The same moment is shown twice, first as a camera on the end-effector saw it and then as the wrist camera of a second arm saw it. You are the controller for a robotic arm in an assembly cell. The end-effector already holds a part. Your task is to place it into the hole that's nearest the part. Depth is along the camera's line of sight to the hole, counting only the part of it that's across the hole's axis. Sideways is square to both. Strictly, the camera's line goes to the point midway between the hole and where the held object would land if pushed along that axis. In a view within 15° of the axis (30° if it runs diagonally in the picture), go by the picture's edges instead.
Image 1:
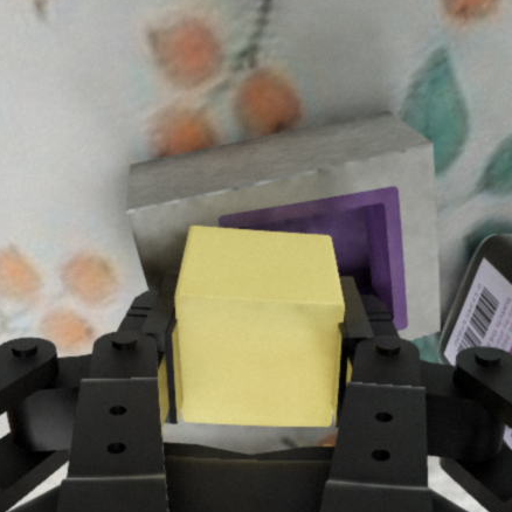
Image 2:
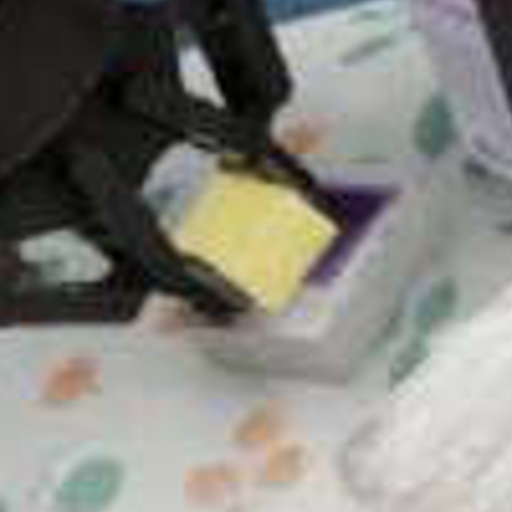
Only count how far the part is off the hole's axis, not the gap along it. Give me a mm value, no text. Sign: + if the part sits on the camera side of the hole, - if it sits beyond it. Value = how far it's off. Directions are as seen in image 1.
6.9
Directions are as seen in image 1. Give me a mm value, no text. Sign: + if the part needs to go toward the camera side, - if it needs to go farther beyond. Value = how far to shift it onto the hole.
-6.9
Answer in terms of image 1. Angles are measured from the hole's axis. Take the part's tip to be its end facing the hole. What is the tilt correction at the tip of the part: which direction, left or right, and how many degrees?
Left, 10°
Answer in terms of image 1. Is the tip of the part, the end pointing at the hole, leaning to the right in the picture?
Yes
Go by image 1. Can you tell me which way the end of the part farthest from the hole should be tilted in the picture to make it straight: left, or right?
Right
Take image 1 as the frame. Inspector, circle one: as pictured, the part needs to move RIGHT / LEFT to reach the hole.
Right
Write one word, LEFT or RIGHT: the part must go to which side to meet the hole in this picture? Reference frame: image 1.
RIGHT
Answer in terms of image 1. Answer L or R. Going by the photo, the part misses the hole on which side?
L
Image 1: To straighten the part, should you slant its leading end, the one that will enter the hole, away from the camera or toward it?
toward
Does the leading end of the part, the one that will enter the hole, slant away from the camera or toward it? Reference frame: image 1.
away
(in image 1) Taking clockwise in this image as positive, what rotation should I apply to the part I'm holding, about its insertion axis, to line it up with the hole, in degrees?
-10°
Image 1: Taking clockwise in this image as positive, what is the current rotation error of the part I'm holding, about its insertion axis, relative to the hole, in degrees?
+10°
